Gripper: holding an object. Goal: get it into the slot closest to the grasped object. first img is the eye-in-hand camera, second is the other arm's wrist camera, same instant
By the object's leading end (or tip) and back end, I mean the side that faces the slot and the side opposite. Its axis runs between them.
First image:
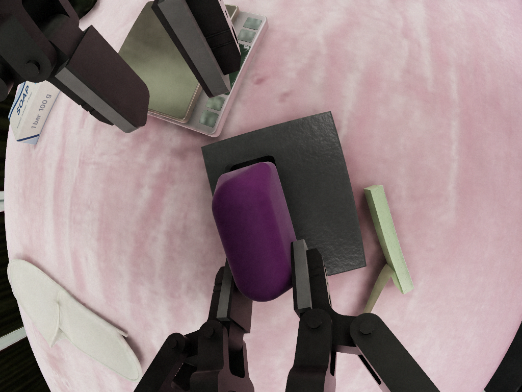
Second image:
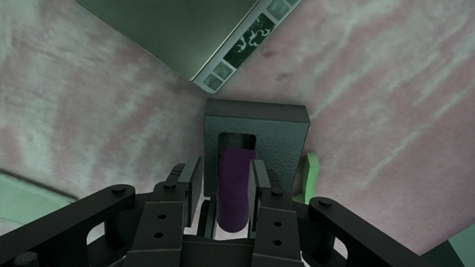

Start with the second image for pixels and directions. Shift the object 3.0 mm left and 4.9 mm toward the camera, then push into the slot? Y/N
No. Swing the object's back end 5 degrees right and 4 degrees toward the camera, pivoting on its leading end. Then make that move, and slide it straight in.
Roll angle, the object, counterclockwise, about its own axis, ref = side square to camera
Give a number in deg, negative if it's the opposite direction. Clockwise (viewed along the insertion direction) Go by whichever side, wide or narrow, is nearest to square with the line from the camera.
+3
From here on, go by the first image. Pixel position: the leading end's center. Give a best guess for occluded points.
[266, 222]
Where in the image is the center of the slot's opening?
[261, 214]
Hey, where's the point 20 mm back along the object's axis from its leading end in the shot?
[258, 233]
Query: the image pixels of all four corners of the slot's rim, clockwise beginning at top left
[222, 165], [272, 151], [299, 262], [250, 272]
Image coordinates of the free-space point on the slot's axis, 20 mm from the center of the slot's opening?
[254, 219]
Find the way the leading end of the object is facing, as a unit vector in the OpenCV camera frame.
[0.22, -0.15, 0.96]
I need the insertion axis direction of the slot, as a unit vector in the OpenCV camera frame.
[0.16, -0.05, 0.99]
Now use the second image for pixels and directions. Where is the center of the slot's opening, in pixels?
[234, 163]
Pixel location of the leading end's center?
[237, 174]
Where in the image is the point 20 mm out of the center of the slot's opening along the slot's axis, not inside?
[234, 181]
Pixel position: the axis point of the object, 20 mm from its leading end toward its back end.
[235, 194]
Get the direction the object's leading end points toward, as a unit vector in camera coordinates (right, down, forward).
[0.11, -0.66, 0.74]
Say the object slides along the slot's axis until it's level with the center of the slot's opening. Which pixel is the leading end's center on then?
[238, 168]
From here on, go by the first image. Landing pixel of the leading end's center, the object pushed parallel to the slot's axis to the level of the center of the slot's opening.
[268, 220]
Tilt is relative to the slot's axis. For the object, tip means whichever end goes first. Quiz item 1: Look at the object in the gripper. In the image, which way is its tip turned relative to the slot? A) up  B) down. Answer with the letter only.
A
